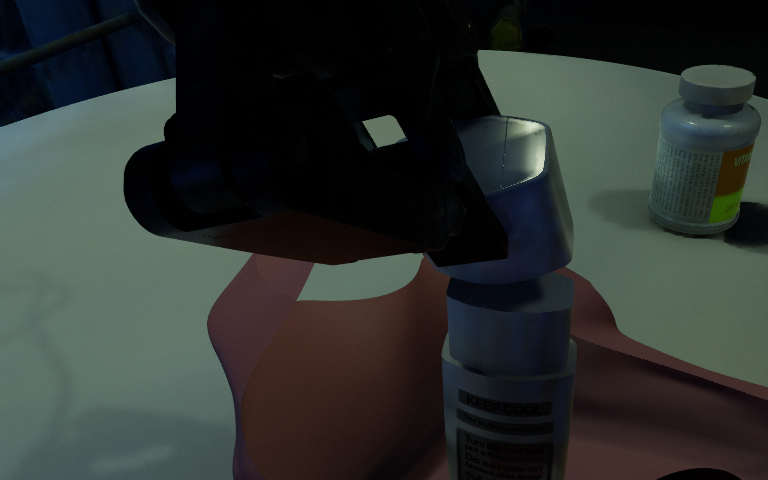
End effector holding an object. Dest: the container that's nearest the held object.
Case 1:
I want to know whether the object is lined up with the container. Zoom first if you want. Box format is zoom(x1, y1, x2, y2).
zoom(340, 120, 620, 400)
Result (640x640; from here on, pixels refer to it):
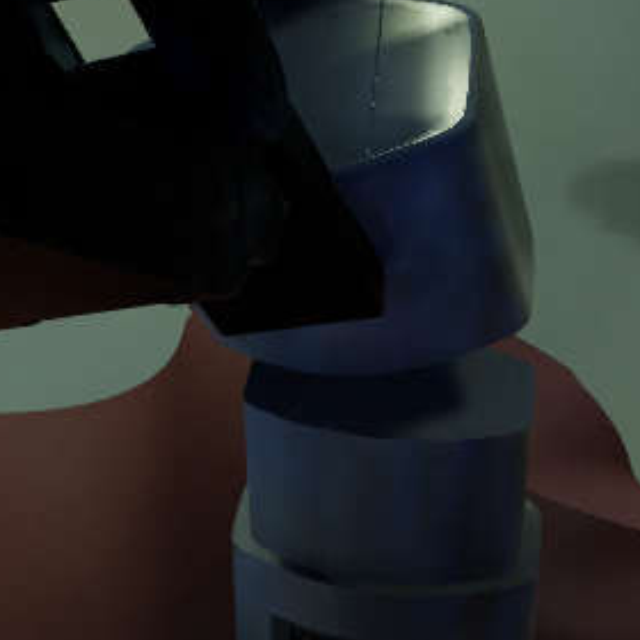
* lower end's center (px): x=367, y=283
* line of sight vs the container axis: 53°
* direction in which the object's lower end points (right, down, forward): [0.37, 0.53, 0.76]
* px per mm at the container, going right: 7.2
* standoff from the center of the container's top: 13.2 mm
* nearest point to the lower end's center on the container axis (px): x=390, y=304
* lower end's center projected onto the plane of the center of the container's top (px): x=366, y=358

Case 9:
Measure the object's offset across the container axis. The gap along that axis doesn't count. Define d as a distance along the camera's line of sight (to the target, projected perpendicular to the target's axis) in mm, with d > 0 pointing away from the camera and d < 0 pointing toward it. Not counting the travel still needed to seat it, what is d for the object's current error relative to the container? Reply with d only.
5.3

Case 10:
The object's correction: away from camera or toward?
Toward the camera.

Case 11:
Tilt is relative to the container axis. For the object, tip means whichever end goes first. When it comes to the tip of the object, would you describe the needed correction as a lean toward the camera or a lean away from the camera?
Toward

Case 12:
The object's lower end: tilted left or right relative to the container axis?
right

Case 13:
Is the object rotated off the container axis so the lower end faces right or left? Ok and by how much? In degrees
13° right
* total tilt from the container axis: 27°
